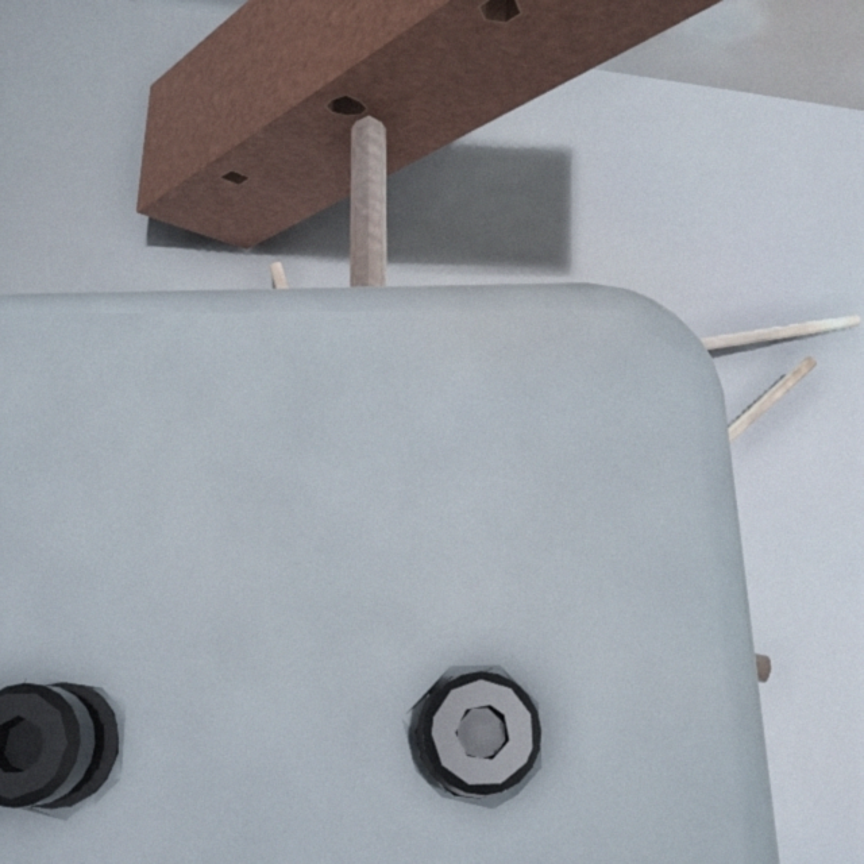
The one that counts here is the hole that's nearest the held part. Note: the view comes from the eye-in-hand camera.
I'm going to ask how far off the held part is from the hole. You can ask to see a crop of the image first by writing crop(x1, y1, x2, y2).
crop(260, 80, 480, 300)
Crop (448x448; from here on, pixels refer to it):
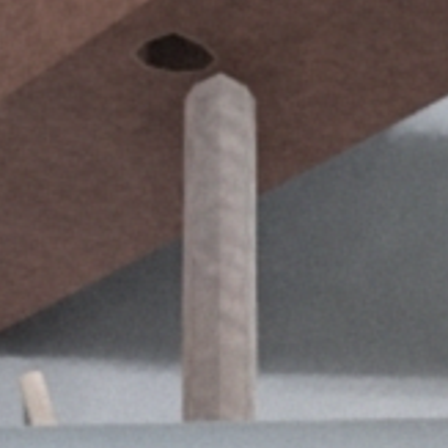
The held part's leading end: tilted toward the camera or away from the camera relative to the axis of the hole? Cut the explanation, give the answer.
away
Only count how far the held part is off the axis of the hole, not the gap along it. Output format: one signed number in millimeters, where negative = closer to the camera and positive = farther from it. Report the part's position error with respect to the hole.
1.2
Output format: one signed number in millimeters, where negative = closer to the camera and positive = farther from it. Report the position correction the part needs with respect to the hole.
-1.2
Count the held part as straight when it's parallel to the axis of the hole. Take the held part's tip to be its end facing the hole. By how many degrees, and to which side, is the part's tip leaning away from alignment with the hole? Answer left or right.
2.8 degrees, left
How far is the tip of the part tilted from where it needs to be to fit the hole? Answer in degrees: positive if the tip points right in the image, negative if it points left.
-2.8°
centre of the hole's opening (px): (175, 56)
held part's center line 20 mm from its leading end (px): (220, 264)
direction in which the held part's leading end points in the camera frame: [-0.02, -0.93, 0.36]
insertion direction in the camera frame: [0.04, -0.97, 0.22]
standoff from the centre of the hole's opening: 3.6 mm
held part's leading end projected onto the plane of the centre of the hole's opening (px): (222, 66)
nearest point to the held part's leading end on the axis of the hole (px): (172, 88)
